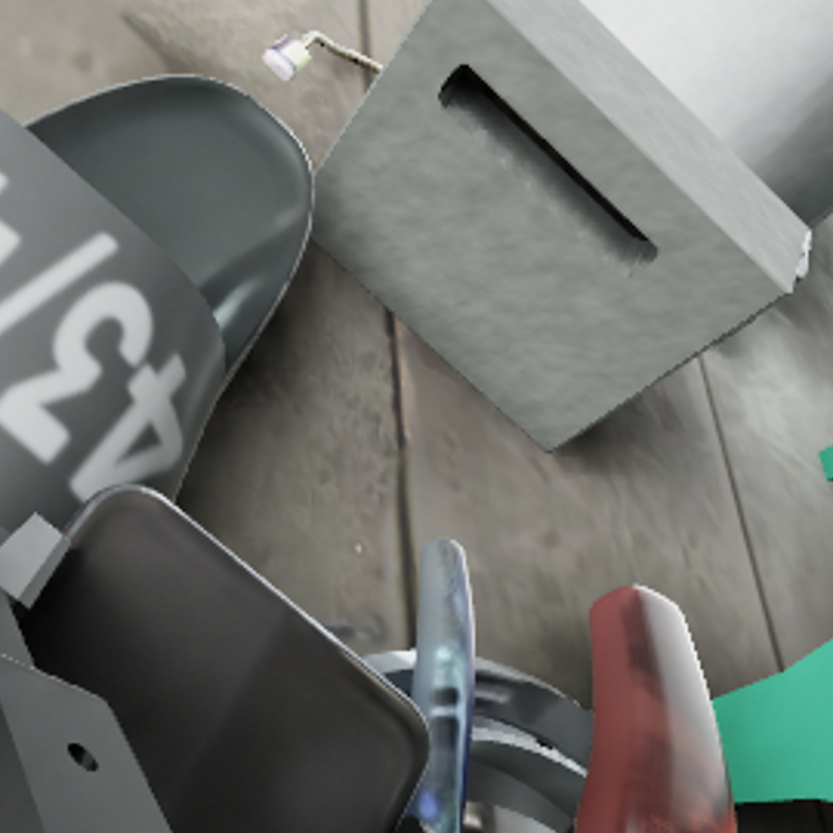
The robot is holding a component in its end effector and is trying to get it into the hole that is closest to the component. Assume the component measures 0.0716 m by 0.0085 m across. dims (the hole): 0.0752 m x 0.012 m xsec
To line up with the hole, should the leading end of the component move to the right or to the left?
Left
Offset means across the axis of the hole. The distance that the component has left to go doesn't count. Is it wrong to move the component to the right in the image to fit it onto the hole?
Yes
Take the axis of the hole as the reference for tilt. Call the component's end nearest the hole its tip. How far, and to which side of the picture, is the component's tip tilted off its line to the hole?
2° to the right
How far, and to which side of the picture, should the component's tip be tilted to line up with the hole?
2° to the left
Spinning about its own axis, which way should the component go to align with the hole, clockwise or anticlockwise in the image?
It should go anticlockwise.
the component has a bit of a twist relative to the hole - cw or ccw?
cw
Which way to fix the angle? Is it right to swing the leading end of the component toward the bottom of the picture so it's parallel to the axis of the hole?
Yes
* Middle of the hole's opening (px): (547, 175)
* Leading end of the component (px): (285, 603)
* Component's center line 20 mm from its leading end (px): (223, 701)
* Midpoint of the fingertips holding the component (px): (206, 727)
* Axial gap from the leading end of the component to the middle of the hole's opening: 168.8 mm
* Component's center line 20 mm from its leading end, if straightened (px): (227, 693)
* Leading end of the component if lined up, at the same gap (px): (269, 596)
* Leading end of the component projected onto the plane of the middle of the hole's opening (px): (558, 178)
